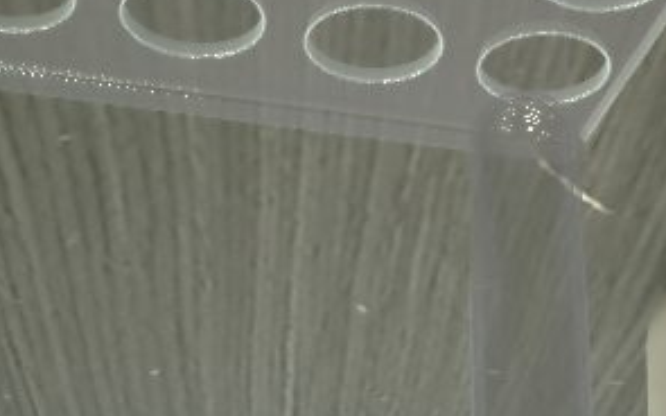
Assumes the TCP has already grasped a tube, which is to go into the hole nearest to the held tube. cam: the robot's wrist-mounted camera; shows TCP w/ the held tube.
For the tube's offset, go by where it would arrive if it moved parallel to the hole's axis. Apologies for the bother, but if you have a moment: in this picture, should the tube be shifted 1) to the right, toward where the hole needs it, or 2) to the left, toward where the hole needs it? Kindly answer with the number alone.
1
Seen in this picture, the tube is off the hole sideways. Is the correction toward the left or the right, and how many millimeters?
Toward the right, 2 mm
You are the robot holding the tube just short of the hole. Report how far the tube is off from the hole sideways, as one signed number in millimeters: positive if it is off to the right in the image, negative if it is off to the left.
-2 mm
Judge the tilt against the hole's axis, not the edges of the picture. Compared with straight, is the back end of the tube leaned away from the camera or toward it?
Toward the camera
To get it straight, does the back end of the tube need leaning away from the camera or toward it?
Away from the camera
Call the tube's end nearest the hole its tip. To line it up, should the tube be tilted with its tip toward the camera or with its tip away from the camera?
Tilt it 3° with its tip toward the camera.
